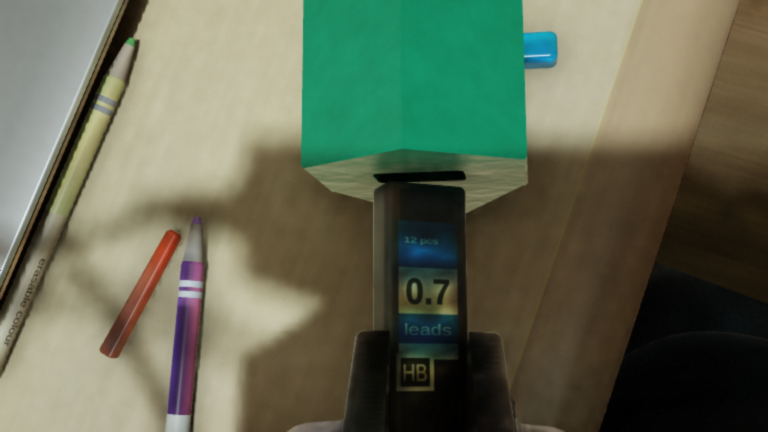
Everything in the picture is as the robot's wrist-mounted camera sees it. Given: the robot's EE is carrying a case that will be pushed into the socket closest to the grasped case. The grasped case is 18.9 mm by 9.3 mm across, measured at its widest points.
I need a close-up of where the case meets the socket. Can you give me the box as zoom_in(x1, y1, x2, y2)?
zoom_in(210, 42, 600, 432)
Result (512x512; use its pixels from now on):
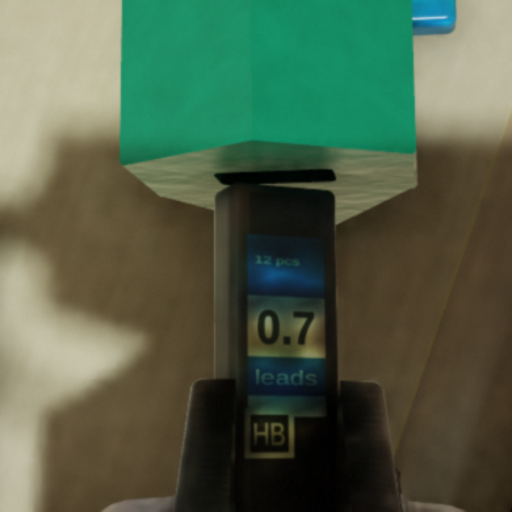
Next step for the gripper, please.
Turn the case 31 deg anticlockwise, as seen from its back end. Then push it straight in.
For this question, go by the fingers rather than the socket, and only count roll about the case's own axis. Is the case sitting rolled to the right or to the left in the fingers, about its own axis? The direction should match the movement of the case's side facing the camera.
right
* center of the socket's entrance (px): [275, 177]
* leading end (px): [274, 190]
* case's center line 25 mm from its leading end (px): [275, 340]
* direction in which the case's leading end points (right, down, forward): [0.00, -0.98, 0.18]
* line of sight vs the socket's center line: 78 deg
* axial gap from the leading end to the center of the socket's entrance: 2.2 mm
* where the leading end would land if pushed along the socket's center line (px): [274, 177]
